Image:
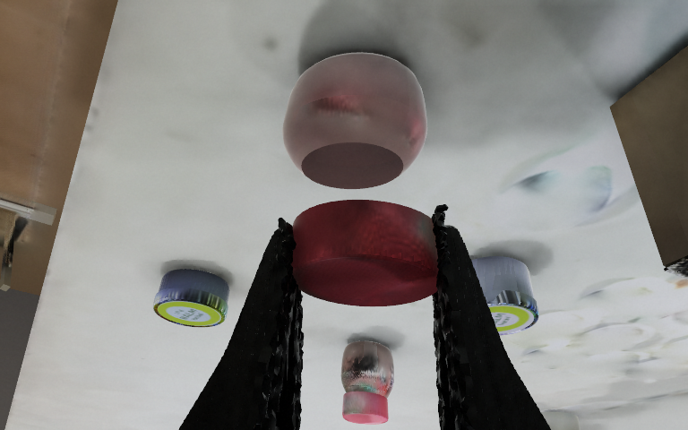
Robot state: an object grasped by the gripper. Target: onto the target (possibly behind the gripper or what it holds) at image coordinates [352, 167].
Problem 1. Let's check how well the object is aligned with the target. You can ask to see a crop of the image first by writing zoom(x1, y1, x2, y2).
zoom(260, 70, 520, 330)
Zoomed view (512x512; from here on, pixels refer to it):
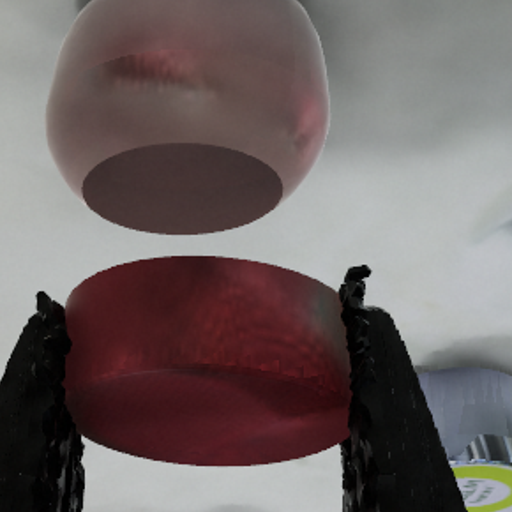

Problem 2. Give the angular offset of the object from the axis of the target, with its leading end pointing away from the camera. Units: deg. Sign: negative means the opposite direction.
-4.1

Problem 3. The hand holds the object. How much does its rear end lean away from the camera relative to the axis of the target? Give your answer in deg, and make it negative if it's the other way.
4.1

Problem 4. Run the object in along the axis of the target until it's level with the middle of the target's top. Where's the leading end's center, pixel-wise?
(211, 165)

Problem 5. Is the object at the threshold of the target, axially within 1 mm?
No

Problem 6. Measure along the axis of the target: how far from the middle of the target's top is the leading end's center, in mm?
24.1 mm

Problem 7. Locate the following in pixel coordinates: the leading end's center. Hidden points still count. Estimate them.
(208, 318)

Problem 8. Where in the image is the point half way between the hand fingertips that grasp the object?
(208, 312)

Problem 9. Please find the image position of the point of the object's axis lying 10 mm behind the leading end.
(206, 395)

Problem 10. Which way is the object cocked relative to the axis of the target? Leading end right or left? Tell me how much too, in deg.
0.2 degrees right

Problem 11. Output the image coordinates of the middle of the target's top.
(182, 191)

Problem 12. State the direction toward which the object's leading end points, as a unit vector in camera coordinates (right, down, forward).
[0.05, -0.87, 0.49]

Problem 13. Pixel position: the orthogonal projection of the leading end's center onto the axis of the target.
(175, 341)

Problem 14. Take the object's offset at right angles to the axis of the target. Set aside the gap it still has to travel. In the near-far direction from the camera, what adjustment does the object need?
Move it farther from the camera.

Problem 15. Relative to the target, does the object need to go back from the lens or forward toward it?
Back from the lens, 5.7 mm.

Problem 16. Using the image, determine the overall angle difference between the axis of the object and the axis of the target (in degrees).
4.1
